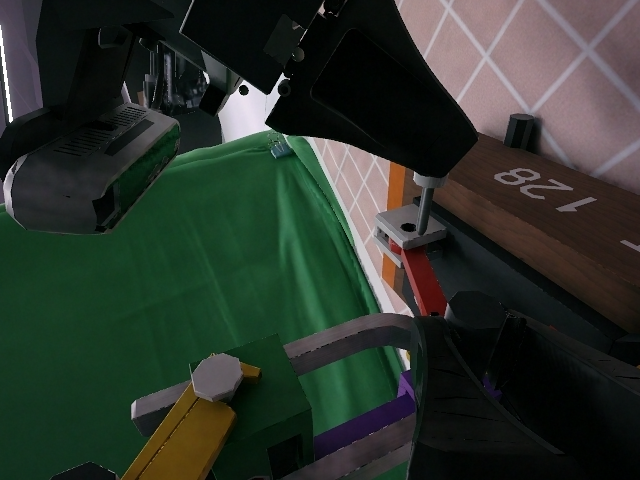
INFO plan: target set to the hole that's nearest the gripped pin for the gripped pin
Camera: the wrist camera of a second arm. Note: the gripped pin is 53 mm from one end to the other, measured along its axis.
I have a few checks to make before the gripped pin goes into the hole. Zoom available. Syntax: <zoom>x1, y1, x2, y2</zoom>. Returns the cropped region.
<zoom>360, 140, 480, 260</zoom>
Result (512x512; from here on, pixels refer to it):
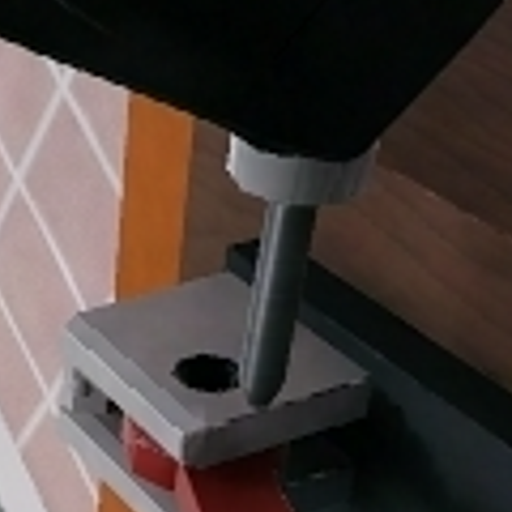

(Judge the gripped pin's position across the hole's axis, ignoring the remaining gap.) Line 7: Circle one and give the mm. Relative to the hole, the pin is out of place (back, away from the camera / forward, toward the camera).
Forward, toward the camera, 7.1 mm

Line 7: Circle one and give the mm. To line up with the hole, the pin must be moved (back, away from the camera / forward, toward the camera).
Back, away from the camera, 7.1 mm

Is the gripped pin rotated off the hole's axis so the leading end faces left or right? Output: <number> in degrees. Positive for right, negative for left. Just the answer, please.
-1.9

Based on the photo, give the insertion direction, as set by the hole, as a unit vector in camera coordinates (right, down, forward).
[0.04, 0.82, 0.57]

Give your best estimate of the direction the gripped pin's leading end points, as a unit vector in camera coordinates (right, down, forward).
[-0.02, 0.86, 0.51]

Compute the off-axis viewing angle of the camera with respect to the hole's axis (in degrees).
57.3 degrees

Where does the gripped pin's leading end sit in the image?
(256, 403)

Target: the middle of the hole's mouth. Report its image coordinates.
(209, 373)

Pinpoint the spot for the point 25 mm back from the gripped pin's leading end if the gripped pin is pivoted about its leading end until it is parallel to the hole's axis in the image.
(285, 199)

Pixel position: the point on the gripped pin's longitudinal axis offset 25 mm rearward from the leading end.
(295, 192)

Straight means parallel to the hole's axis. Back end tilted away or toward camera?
away

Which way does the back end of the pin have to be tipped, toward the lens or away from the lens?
Toward the lens

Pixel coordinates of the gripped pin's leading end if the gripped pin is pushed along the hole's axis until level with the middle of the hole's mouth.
(255, 414)

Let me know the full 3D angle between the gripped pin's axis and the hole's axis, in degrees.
5.2 degrees
